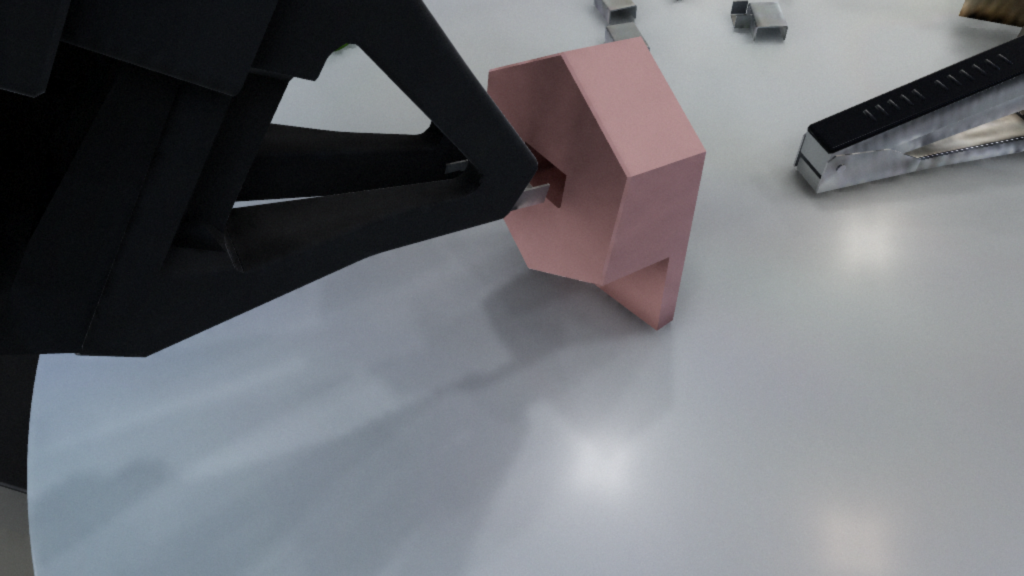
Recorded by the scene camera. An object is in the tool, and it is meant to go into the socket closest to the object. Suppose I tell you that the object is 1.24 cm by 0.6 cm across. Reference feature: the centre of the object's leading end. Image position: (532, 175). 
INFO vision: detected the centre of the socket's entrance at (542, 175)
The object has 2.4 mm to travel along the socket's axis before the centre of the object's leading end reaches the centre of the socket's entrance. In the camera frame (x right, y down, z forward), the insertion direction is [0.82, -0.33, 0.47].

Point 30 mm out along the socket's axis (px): (425, 211)

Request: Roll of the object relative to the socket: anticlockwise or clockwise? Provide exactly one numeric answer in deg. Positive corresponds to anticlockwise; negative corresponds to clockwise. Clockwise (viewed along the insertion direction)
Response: -11

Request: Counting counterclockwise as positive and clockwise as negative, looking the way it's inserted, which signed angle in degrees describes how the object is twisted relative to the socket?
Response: -11°
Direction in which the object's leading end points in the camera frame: [0.85, -0.27, 0.45]
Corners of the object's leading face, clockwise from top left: (522, 147), (550, 185), (543, 204), (516, 167)
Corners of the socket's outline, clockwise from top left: (524, 141), (566, 175), (560, 210), (520, 175)
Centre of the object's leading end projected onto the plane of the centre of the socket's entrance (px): (541, 173)
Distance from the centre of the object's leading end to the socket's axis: 1 mm
